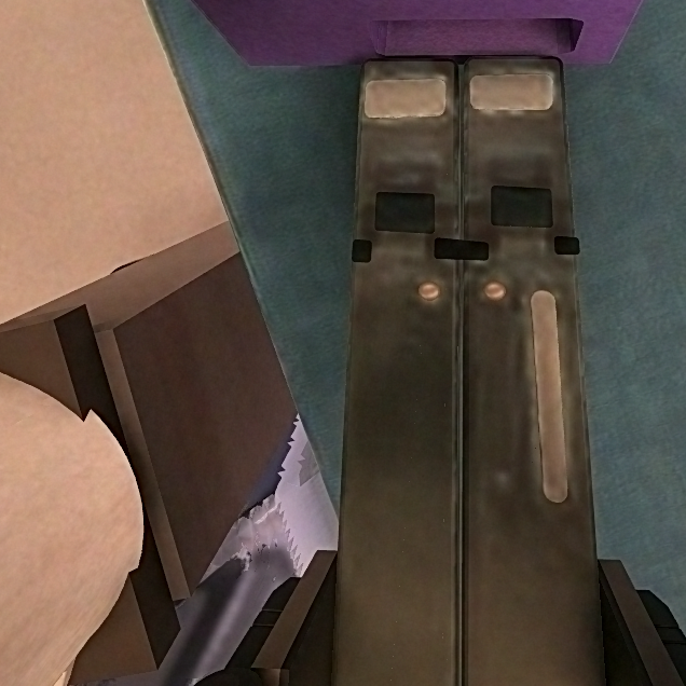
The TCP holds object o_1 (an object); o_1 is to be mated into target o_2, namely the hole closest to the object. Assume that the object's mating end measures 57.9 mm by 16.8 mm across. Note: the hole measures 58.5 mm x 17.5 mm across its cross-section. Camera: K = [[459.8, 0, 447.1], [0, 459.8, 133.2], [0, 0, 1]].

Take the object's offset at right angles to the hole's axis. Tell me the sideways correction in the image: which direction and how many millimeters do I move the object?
Right, 3.4 mm

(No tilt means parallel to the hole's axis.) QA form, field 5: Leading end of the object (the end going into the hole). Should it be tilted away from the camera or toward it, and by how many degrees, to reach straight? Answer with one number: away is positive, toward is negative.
8°

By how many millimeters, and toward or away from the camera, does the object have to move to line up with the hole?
9.0 mm toward the camera.
